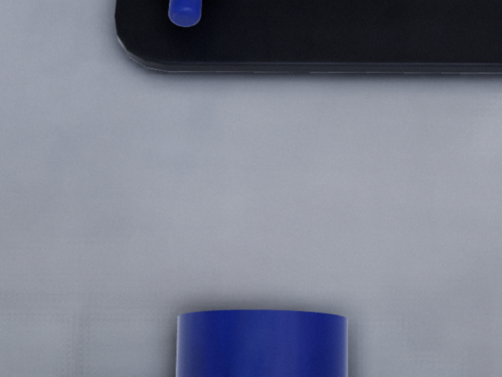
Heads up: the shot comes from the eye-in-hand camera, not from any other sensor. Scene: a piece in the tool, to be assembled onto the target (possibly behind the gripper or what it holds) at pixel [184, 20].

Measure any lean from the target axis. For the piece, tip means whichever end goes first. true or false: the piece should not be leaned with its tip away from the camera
false
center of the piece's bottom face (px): (262, 318)
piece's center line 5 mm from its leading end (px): (262, 366)
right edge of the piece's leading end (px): (346, 320)
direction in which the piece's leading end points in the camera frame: [0.01, -0.93, 0.37]
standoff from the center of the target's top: 40 mm
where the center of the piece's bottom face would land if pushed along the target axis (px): (264, 22)
